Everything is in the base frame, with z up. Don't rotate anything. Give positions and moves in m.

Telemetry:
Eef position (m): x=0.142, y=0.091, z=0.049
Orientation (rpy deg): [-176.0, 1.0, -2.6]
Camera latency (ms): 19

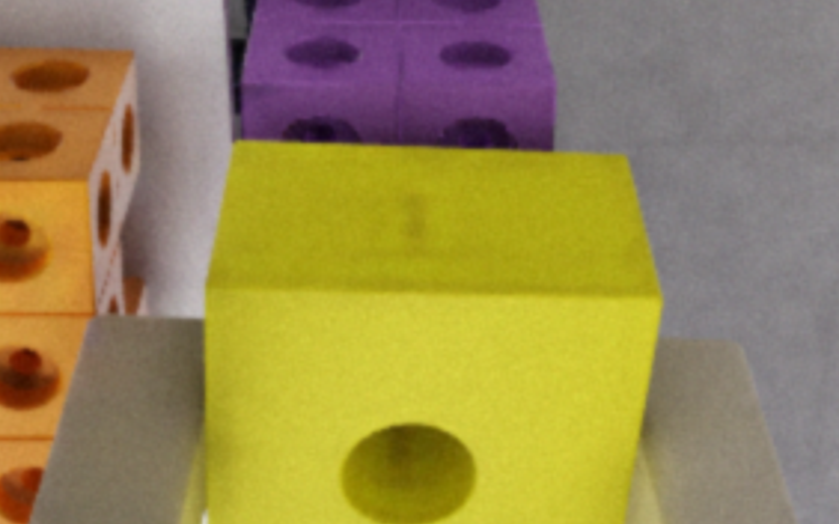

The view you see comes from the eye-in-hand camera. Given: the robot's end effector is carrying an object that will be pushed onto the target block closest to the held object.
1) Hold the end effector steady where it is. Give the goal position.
x=0.142, y=0.091, z=0.049
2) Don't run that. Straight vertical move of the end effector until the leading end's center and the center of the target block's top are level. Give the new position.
x=0.142, y=0.091, z=0.040
